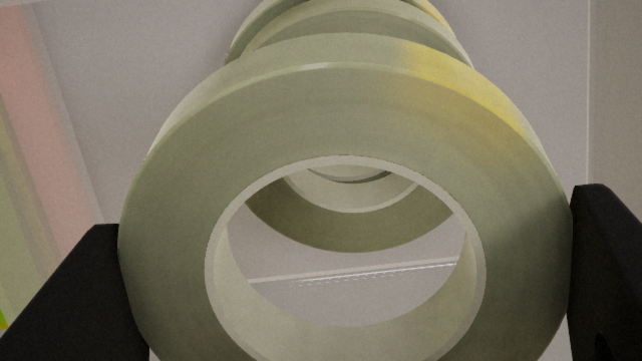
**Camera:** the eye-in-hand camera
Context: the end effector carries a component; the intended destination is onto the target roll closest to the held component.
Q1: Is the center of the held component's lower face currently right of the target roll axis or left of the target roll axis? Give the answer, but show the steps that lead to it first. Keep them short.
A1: Leading end at (345, 232), target roll at (353, 141)
Gap along the axis ≈ 51.4 mm
Pushed straight on, it lands at (344, 83)
Its miss has a component of 7.9 px left
Scale that way ≈ 5.34 px/mm
Offset = 7.9 / 5.34 = 1.5 mm
Final answer: left
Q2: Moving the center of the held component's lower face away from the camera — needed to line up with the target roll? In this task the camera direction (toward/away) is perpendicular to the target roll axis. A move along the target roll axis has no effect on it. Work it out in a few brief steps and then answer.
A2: Leading end at (345, 232), target roll at (353, 141)
Gap along the axis ≈ 51.4 mm
Pushed straight on, it lands at (344, 83)
Its miss has a component of 58.5 px toward the camera
Scale that way ≈ 4.91 px/mm
Offset = 58.5 / 4.91 = 11.9 mm
Final answer: yes
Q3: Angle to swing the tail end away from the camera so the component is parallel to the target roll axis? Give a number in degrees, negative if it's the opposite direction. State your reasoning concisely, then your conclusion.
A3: If it were straight, the component would be seen about 32° from end-on
It's seen about 32° from end-on
Its tail end leans 32 - 32 = 0°
Final answer: 0
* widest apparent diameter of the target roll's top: 273 px
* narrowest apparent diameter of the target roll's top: 243 px
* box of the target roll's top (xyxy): [218, 10, 491, 254]
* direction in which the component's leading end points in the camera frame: [0.04, -0.47, 0.88]
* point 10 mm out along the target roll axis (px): (354, 165)
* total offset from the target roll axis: 12.0 mm
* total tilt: 1°
